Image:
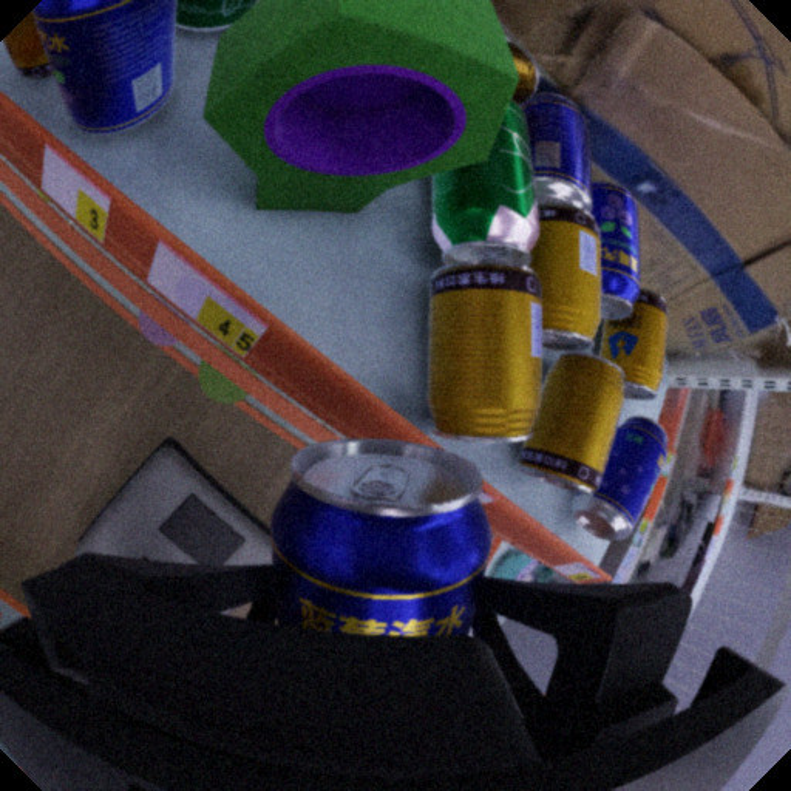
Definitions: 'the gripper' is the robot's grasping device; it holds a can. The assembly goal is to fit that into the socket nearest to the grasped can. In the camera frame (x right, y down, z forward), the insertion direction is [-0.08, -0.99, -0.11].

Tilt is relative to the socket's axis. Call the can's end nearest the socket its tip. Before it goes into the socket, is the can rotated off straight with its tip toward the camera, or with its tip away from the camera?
It's rotated with its tip toward the camera.

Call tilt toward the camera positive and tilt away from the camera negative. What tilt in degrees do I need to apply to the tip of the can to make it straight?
-2.4°

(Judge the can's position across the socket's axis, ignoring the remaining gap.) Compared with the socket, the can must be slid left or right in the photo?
Right

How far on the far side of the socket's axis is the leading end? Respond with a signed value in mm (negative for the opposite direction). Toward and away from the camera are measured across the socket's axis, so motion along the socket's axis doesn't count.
-22

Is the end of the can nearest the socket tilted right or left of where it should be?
right

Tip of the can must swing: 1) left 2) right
1
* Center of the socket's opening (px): (365, 131)
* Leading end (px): (387, 463)
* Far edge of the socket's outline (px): (368, 171)
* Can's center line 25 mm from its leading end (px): (380, 539)
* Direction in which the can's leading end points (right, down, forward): [0.09, -0.99, -0.14]
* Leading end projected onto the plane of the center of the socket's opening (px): (359, 95)
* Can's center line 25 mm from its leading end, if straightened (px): (394, 541)
